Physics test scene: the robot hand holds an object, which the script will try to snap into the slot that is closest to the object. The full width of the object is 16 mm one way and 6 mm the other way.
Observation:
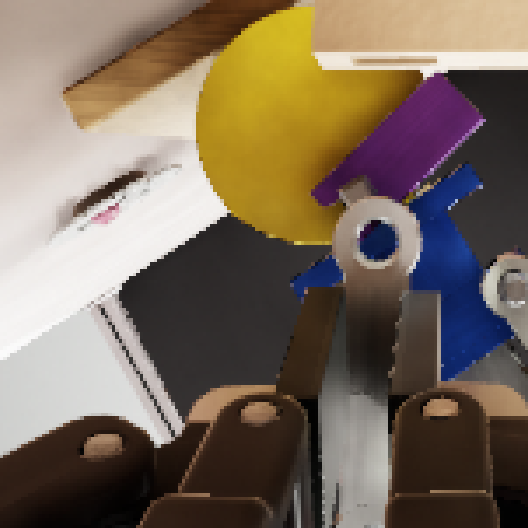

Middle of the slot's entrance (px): (394, 61)
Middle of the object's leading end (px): (378, 196)
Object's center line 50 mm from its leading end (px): (374, 487)
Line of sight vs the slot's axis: 77.4 deg
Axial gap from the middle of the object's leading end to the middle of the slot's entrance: 0.0267 m
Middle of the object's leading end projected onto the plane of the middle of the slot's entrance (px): (380, 56)
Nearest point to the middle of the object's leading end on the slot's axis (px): (393, 198)
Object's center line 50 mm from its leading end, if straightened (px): (373, 496)

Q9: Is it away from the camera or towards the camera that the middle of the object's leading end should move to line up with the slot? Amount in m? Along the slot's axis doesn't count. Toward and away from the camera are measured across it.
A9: Hard to tell from this view: somewhere between 0.0020 m towards and 0.0110 m away. I'd look again from closer, or from another side.

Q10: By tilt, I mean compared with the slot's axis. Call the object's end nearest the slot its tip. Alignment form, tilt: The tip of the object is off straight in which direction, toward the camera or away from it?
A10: The tip is off straight by 5.8° toward the camera.

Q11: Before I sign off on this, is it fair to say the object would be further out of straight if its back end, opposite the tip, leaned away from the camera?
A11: Yes

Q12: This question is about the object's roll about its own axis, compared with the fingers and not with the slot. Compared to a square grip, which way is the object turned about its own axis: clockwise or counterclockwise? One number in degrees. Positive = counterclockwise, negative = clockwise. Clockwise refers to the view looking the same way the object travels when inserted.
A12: 0.3

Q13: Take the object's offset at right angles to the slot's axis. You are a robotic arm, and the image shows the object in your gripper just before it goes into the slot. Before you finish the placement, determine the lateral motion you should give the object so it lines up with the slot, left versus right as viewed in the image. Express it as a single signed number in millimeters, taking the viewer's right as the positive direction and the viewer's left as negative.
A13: +2.8 mm

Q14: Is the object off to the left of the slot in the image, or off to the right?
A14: It's off to the left.
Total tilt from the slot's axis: 5.9 deg
